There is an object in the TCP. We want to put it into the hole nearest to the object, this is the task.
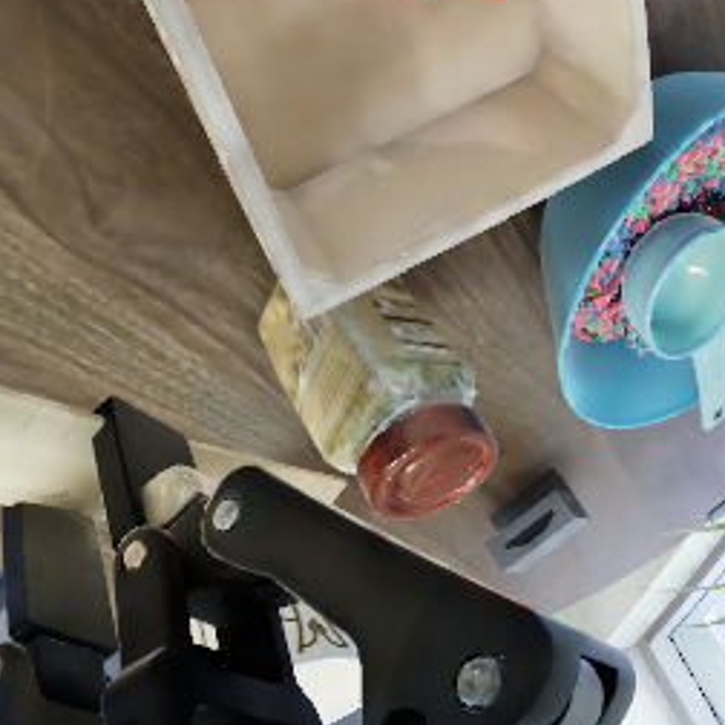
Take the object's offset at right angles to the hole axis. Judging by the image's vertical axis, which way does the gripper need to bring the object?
Up
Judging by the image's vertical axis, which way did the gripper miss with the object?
Down
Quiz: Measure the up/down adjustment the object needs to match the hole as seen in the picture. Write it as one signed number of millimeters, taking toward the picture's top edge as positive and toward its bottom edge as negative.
+4.1 mm
